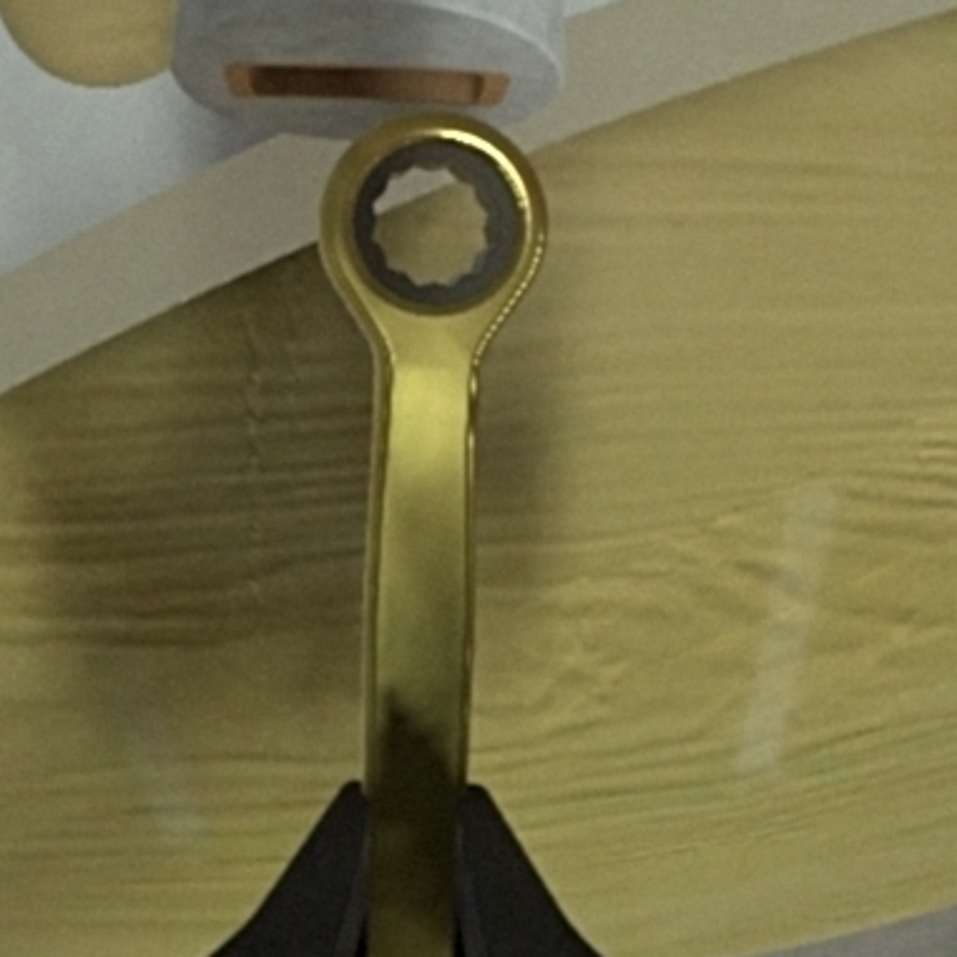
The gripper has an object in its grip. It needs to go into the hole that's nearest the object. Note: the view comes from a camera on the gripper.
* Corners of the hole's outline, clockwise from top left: (244, 65), (488, 74), (477, 103), (253, 95)
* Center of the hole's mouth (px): (366, 83)
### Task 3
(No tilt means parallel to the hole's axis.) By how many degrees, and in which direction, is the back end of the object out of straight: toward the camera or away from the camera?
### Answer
9.2°, away from the camera
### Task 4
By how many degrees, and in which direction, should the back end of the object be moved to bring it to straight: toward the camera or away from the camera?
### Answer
9.2°, toward the camera
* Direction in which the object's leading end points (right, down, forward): [0.04, -0.98, -0.20]
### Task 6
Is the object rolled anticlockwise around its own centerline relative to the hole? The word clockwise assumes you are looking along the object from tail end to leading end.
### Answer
No
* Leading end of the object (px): (436, 113)
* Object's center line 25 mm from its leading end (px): (427, 371)
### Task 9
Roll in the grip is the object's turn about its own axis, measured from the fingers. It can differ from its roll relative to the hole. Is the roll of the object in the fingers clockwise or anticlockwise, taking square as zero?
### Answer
Clockwise
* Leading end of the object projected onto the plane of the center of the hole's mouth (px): (437, 84)
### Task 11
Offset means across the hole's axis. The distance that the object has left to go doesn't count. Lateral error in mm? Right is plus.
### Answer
6.9 mm
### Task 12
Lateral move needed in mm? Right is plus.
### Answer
-6.9 mm
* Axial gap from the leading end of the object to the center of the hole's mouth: 3.0 mm
